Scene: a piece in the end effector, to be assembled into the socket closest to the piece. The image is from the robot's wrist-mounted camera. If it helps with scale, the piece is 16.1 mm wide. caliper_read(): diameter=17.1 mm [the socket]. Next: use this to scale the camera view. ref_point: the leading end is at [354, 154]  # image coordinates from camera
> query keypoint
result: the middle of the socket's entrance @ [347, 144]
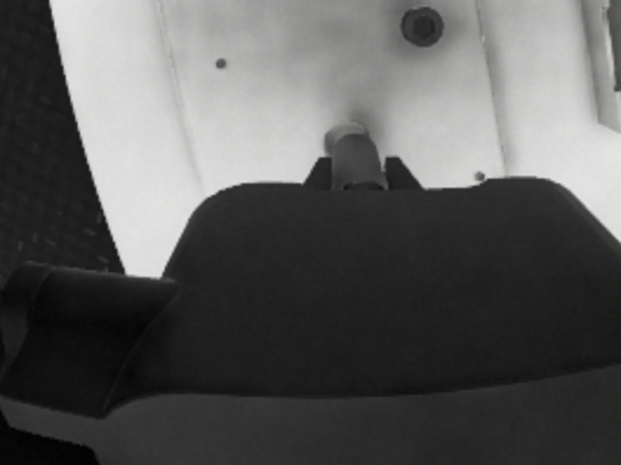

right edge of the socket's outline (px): [371, 142]
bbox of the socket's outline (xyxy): [323, 121, 371, 167]
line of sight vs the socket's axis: 16 degrees
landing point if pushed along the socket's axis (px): [354, 152]
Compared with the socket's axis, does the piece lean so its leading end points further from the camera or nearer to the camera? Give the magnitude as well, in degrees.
0 degrees
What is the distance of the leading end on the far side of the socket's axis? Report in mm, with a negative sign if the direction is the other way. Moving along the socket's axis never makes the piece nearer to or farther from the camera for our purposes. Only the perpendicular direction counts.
3.0
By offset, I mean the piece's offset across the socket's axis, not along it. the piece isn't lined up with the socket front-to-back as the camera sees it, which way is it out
back, away from the camera
